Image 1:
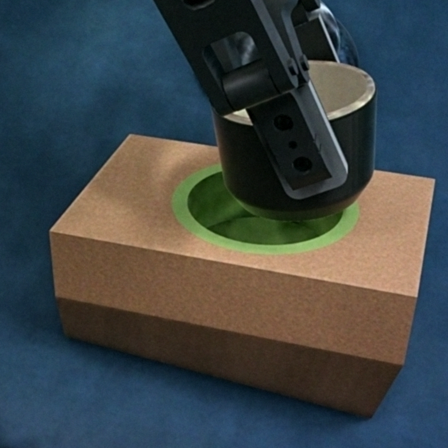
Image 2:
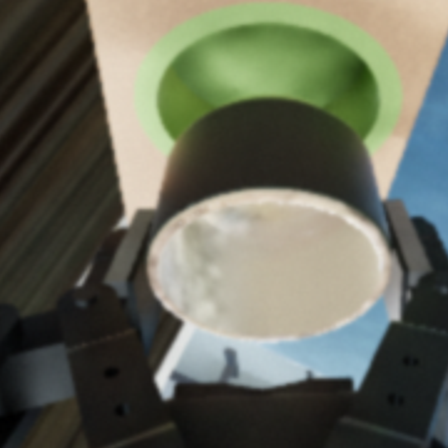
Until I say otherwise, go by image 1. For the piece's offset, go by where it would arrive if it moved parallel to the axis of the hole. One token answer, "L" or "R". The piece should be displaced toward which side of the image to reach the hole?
L

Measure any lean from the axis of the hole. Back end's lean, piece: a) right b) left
b
